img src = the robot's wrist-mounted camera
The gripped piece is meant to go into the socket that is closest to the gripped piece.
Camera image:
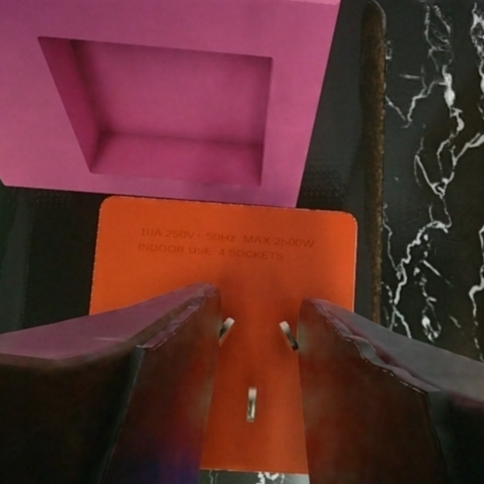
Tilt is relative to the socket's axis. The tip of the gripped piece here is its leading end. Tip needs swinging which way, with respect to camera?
Away from the camera.
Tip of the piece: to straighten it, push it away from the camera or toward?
Away
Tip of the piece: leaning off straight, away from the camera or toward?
Toward
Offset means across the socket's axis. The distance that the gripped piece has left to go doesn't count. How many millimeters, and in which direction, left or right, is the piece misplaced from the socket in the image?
22.8 mm, right
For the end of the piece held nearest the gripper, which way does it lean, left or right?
right
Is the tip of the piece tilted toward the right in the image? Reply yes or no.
no
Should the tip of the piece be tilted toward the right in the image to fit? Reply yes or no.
yes
